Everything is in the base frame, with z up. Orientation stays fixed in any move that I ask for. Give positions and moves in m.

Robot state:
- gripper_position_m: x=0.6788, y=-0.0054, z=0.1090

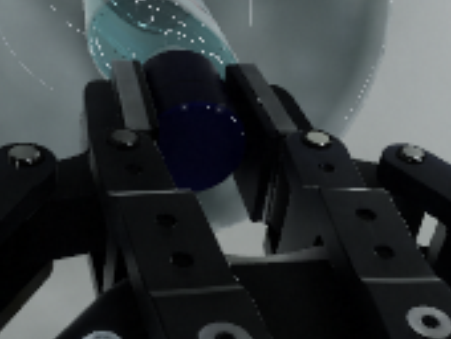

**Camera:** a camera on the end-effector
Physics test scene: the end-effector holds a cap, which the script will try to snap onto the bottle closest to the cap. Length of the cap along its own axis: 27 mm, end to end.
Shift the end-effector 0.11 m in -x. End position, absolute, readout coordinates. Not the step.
x=0.5688, y=-0.0054, z=0.1090
